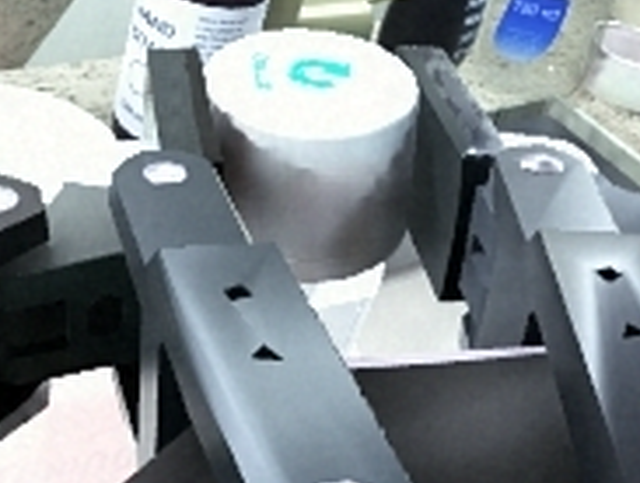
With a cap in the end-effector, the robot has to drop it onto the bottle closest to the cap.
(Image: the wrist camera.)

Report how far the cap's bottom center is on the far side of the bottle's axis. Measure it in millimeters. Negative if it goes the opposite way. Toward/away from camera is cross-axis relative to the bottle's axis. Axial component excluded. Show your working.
Bottom at (296, 215), bottle at (301, 244)
Gap along the axis ≈ 3.5 mm
Pushed straight on, it lands at (290, 232)
Its miss has a component of 7.8 px to the far side
Scale that way ≈ 4.09 px/mm
Offset = 7.8 / 4.09 = 1.9 mm
=> 1.9
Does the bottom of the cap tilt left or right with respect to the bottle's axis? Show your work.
Bottom at (296, 215)
20 mm back along its center line: (310, 98)
If it were straight, that would be at (333, 102)
The difference has a component of 23.6 px left
At about 7.23 px/mm, that's 23.6 / 7.23 = 3.3 mm
Its top leans asin(3.3 / 20) = 9° that way, so its bottom points right
=> Right
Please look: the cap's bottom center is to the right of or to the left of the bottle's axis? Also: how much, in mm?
Left, 2.2 mm
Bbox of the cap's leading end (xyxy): [184, 154, 405, 285]
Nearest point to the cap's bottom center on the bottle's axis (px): (307, 226)
